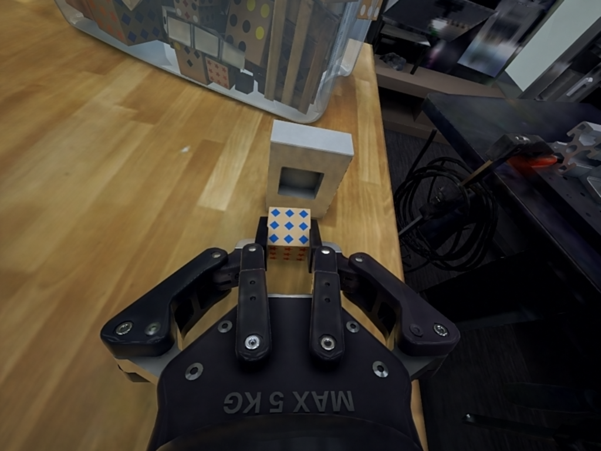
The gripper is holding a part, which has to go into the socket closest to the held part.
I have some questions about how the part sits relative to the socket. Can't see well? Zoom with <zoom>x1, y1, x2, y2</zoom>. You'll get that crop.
<zoom>210, 120, 380, 290</zoom>
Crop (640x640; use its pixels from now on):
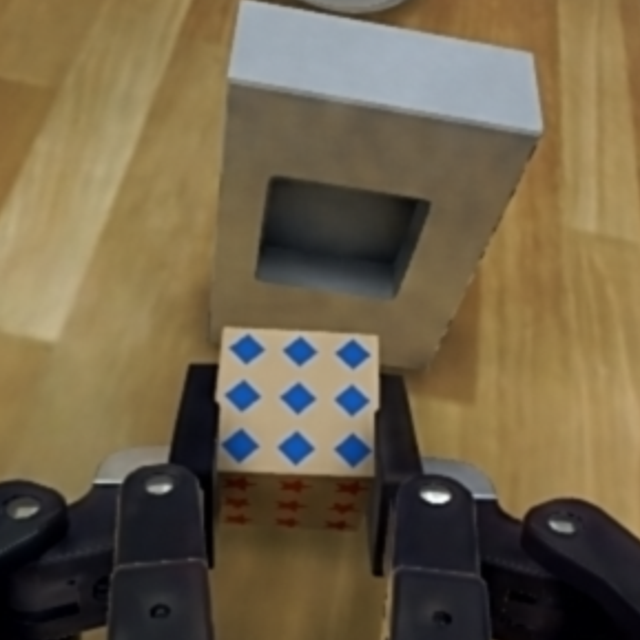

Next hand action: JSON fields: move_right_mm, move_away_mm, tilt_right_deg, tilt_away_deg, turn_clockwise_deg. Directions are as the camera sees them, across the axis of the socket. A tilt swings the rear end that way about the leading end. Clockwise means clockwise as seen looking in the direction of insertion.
{"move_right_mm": 6.7, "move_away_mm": -6.1, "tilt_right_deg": 0, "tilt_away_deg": -5, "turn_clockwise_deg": 5}

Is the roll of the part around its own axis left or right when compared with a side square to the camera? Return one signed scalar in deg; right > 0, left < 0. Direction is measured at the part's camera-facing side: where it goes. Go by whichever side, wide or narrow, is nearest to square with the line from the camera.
0

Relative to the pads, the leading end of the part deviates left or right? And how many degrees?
2° right

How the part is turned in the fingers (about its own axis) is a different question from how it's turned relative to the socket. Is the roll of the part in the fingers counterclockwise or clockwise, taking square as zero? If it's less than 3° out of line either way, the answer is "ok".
ok

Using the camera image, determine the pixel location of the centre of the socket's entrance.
(337, 243)

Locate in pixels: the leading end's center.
(298, 365)

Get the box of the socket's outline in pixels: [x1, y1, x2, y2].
[253, 174, 433, 301]

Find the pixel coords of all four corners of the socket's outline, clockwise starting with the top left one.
(269, 174), (433, 200), (395, 301), (253, 281)

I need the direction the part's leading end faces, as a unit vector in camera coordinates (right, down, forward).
[0.04, -0.89, 0.46]

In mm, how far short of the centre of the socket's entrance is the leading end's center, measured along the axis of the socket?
28.9 mm

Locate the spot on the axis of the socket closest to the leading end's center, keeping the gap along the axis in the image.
(332, 350)

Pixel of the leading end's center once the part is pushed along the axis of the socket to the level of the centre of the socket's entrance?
(306, 260)
